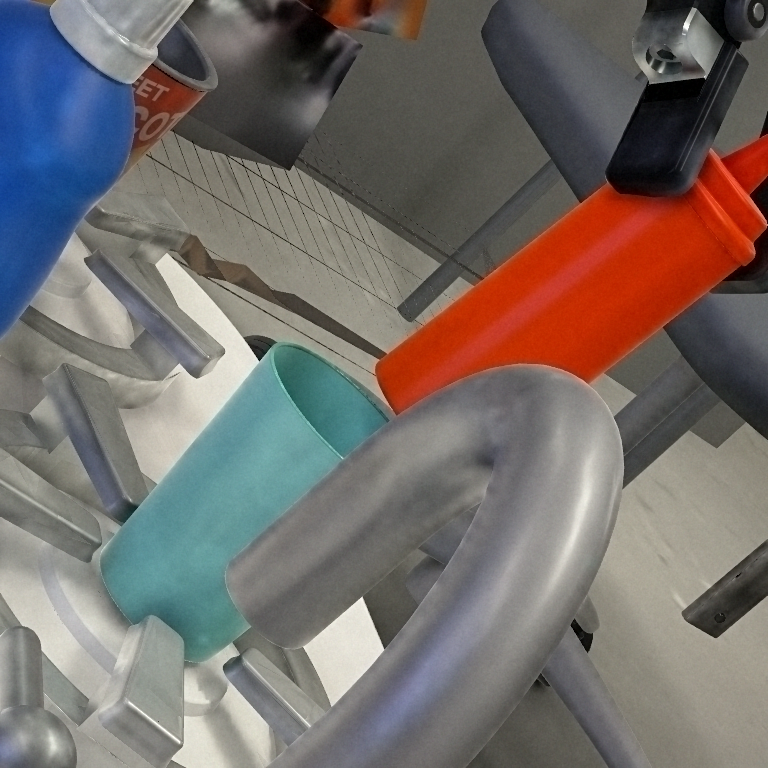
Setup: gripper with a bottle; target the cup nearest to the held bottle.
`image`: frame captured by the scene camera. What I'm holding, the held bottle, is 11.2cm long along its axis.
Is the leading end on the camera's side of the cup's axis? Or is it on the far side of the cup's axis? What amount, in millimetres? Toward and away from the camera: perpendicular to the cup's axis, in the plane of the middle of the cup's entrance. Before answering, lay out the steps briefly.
Leading end at [419, 422], cup at [347, 418]
Gap along the axis ≈ 7.2 mm
Pushed straight in, it lands at [398, 442]
Its miss has a component of 20.4 px away from the camera
Scale that way ≈ 1.28 px/mm
Offset = 20.4 / 1.28 = 15.9 mm
So: 15.9 mm to the far side
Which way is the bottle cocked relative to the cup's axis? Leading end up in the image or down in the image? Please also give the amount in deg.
6 degrees up
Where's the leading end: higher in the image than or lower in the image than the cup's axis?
Lower
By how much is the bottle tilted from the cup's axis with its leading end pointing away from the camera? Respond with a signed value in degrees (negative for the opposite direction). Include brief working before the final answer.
Leading end at [419, 422]
50 mm back along its center line: [585, 293]
If it were straight, that would be at [569, 278]
The difference has a component of 2.9 px away from the camera
At about 0.85 px/mm, that's 2.9 / 0.85 = 3.4 mm
Its rear end leans asin(3.4 / 50) = 4° that way, so its leading end points towards the camera
So: -4
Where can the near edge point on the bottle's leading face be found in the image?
[408, 435]
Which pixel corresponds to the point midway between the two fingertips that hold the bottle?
[687, 238]
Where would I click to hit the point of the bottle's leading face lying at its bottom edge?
[465, 480]
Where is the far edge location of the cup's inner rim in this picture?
[369, 399]
